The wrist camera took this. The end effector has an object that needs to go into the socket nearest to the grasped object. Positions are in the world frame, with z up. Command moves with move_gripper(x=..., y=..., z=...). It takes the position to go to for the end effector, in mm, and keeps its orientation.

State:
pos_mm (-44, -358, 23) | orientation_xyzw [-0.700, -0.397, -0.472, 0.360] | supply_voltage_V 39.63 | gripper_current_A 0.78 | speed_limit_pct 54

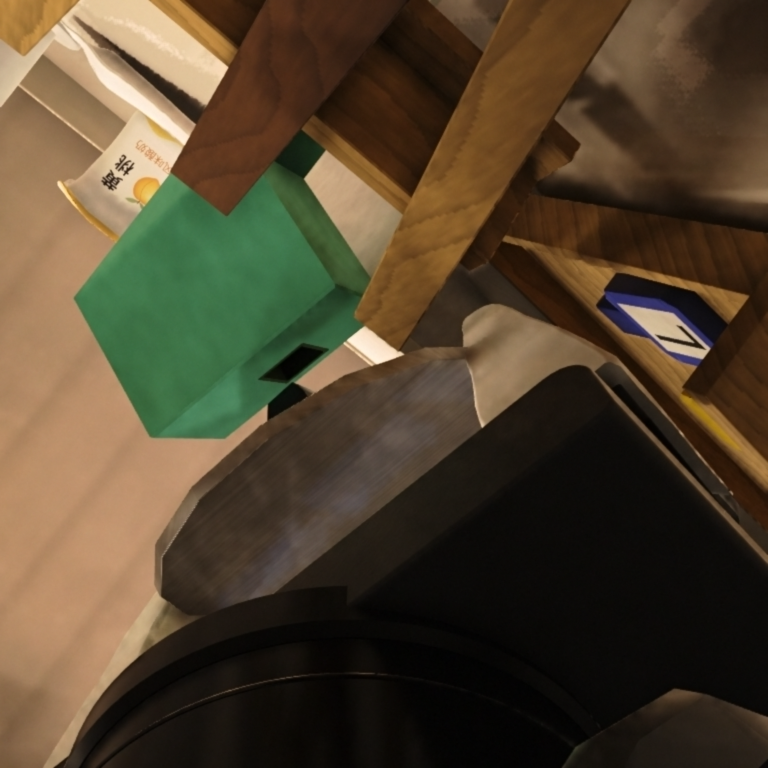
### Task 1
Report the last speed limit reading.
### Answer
54%
